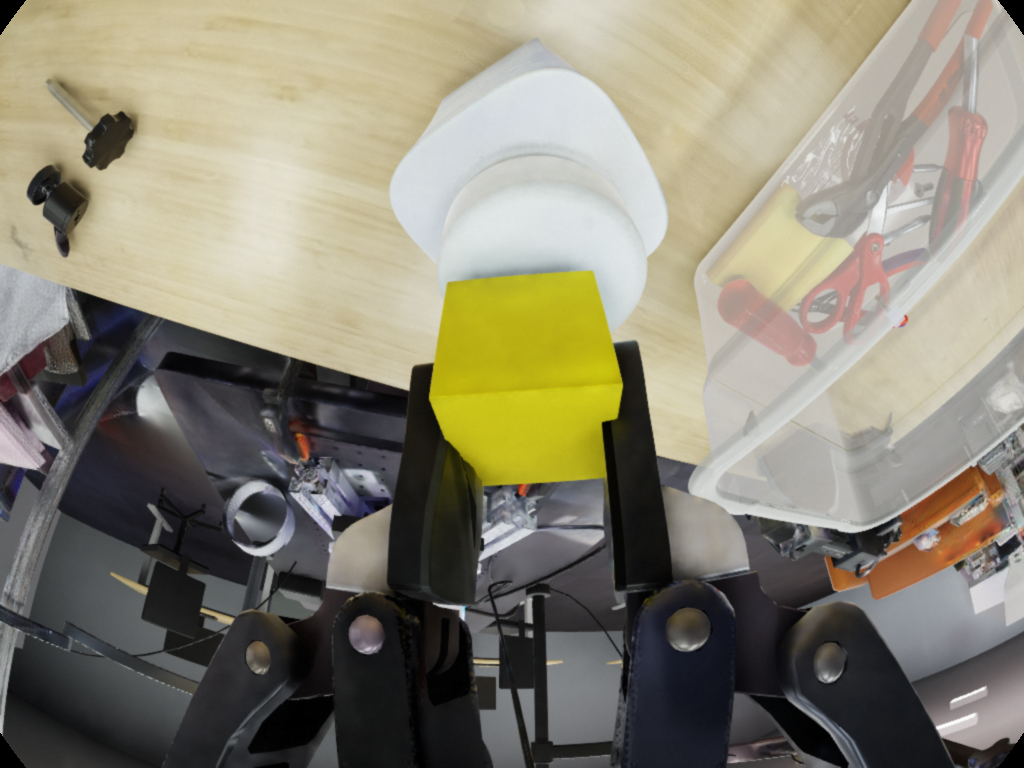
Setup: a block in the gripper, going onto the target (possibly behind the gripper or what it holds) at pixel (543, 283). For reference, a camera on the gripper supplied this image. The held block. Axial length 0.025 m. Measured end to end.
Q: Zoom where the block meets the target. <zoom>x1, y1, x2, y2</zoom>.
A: <zoom>390, 120, 780, 510</zoom>
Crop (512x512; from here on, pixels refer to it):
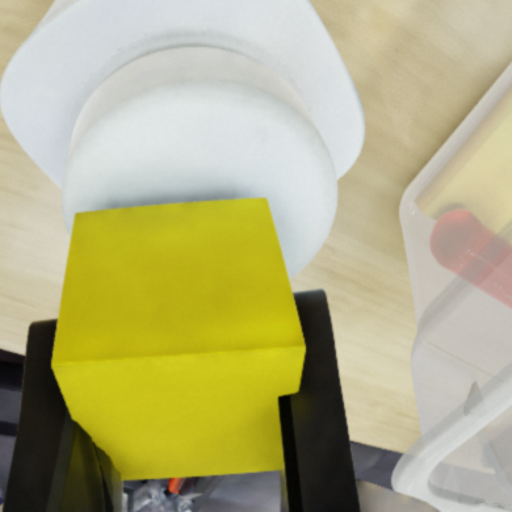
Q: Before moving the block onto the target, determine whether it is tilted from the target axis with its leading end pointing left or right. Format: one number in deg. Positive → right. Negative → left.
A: 0
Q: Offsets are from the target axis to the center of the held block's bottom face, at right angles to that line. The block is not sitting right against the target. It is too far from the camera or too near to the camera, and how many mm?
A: Too far from the camera, by 7.1 mm.
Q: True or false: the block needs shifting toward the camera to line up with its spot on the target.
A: True
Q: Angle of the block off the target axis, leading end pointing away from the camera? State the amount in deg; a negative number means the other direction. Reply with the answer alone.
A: 0
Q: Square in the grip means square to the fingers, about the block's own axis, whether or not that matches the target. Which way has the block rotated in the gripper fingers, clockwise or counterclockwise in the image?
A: Clockwise
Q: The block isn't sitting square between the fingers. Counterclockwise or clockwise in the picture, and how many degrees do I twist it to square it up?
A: Counterclockwise, 6°
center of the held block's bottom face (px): (177, 274)
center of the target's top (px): (201, 215)
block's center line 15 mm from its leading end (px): (181, 355)
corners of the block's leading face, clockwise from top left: (74, 211), (267, 195), (261, 327), (105, 338)
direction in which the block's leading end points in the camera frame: [-0.01, -0.76, 0.65]
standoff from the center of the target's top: 4.1 mm
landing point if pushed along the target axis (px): (176, 256)
